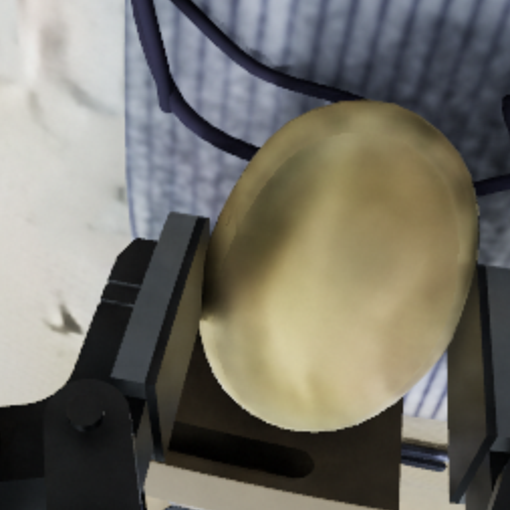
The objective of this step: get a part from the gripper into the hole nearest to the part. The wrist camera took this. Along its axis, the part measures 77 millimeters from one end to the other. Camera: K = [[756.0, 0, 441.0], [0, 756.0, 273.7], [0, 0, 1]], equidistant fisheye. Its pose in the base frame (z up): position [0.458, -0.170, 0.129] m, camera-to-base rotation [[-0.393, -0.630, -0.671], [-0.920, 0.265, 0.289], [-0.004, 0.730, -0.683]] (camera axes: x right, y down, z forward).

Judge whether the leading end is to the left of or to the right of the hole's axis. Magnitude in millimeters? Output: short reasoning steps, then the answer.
Leading end at [287, 424], hole at [229, 448]
Gap along the axis ≈ 10.2 mm
Pushed straight in, it lands at [278, 446]
Its miss has a component of 46.3 px right
Scale that way ≈ 4.5 px/mm
Offset = 46.3 / 4.5 = 10.3 mm
Answer: 10.3 mm right
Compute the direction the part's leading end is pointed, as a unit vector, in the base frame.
[-0.72, 0.68, 0.15]
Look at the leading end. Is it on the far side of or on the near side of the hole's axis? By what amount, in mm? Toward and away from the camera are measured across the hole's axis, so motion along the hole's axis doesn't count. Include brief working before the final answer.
Leading end at [287, 424], hole at [229, 448]
Gap along the axis ≈ 10.2 mm
Pushed straight in, it lands at [278, 446]
Its miss has a component of 18.6 px to the far side
Scale that way ≈ 3.9 px/mm
Offset = 18.6 / 3.9 = 4.8 mm
Answer: 4.8 mm to the far side
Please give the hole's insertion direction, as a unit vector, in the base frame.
[-0.72, 0.69, 0.00]
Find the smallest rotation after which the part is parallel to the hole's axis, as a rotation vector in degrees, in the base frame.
[-6, -6, -1]
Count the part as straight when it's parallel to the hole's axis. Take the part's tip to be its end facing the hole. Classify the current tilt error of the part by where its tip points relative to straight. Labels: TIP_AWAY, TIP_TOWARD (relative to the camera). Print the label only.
TIP_TOWARD
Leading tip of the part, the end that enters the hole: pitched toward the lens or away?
Toward the lens
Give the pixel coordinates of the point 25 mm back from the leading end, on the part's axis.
[314, 344]
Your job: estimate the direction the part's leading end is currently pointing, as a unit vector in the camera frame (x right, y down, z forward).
[-0.34, 0.74, 0.58]
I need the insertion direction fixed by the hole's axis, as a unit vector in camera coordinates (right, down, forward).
[-0.35, 0.64, 0.68]
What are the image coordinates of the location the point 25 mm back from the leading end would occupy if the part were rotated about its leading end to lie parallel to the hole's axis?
[313, 360]
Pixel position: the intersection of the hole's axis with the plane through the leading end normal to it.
[235, 426]
